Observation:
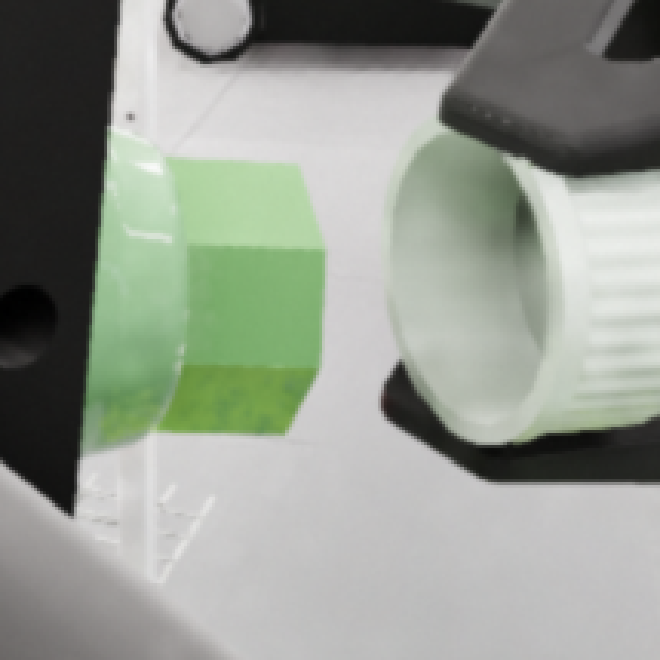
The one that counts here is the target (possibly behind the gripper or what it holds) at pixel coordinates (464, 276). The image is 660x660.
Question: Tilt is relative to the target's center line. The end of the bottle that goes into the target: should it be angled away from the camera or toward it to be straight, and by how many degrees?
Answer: Away from the camera, 2°

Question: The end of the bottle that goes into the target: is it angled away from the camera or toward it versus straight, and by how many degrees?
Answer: Toward the camera, 2°

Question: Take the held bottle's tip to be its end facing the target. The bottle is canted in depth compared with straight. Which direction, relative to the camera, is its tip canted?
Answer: Toward the camera

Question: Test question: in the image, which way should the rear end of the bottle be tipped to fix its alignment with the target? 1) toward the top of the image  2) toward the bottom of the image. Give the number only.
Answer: 2

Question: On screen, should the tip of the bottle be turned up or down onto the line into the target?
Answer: up
